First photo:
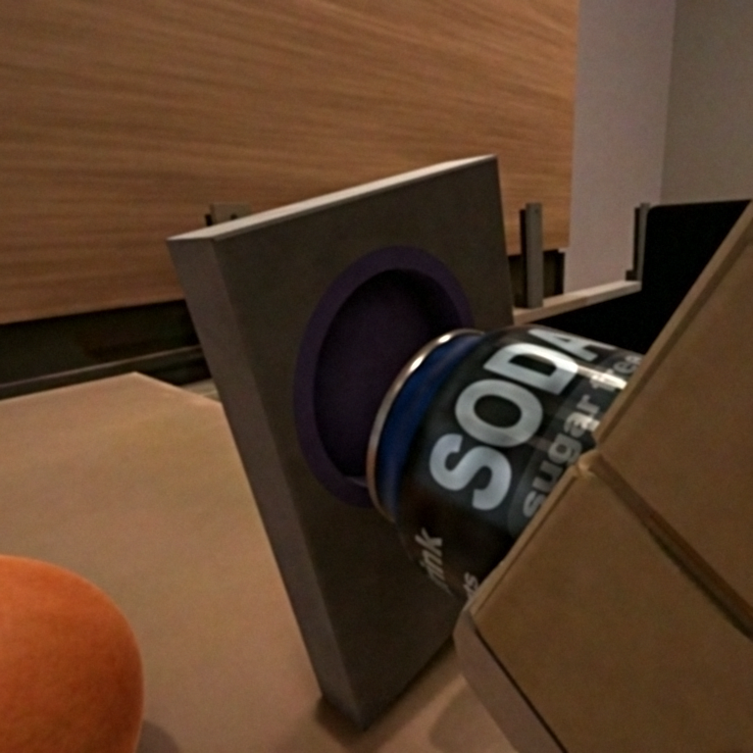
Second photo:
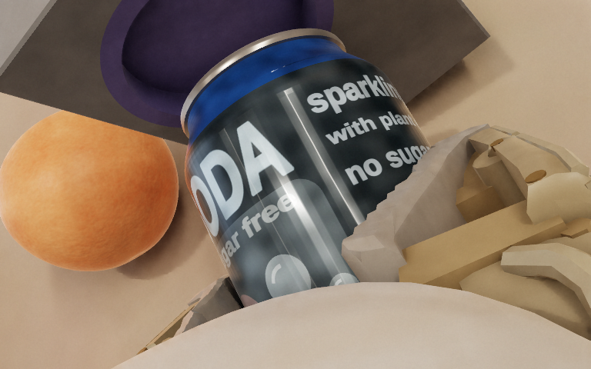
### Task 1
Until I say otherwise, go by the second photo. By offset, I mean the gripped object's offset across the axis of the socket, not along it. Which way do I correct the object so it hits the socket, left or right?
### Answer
left

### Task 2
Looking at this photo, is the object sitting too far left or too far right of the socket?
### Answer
It's sitting too far right.

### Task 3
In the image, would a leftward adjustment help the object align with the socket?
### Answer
Yes

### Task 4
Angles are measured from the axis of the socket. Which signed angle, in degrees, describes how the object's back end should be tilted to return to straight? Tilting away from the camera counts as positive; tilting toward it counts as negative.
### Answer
-9°

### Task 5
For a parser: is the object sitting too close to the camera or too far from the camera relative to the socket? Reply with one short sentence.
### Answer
It is too far from the camera.

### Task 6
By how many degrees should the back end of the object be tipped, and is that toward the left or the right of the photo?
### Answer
2°, toward the left.

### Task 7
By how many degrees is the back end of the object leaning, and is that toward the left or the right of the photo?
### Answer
2°, toward the right.

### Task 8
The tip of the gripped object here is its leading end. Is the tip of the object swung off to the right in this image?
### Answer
No.
